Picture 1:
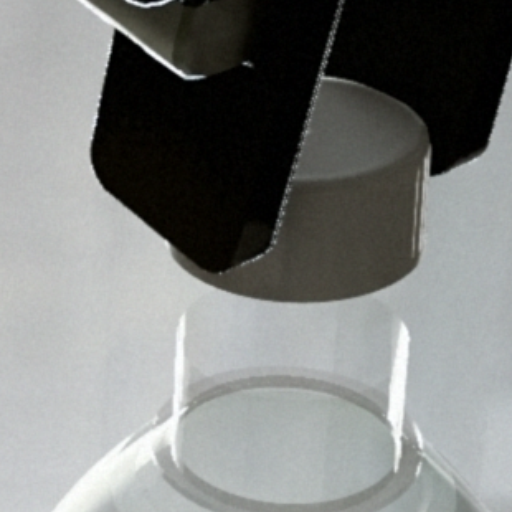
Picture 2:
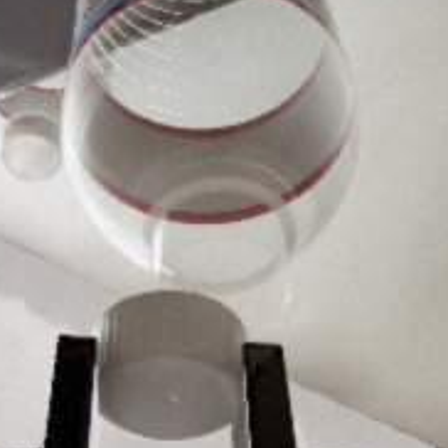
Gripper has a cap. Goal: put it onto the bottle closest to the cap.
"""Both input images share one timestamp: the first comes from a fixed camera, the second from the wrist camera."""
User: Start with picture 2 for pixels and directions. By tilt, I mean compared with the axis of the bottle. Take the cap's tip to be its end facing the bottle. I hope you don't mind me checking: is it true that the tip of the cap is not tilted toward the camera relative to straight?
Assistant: No
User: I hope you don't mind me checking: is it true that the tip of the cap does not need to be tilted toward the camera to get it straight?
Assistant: Yes
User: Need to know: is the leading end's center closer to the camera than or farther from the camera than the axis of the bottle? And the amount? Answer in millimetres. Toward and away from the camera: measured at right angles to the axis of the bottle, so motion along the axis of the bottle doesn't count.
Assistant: 8.4 mm farther
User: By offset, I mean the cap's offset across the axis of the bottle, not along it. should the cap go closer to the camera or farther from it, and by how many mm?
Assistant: closer to the camera, 8.4 mm
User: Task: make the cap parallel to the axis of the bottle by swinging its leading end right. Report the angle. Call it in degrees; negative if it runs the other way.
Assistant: -1.0
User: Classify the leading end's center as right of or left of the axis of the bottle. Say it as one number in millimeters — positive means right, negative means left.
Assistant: -10.0
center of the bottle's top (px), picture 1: [286, 436]
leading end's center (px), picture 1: [295, 237]
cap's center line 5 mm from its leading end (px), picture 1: [297, 195]
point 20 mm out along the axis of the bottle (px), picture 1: [298, 277]
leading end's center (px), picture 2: [169, 342]
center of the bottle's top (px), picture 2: [219, 242]
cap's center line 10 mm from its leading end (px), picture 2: [169, 387]
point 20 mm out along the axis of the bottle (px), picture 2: [226, 320]
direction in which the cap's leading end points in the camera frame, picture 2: [-0.02, -0.64, 0.77]
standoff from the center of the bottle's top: 16.8 mm
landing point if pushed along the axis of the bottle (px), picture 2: [168, 277]
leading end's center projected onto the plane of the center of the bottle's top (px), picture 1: [285, 368]
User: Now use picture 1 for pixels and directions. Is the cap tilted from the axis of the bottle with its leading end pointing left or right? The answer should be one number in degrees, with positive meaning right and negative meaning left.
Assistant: 1.4
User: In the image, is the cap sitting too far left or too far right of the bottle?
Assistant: Left
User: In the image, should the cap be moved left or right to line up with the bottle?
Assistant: Right
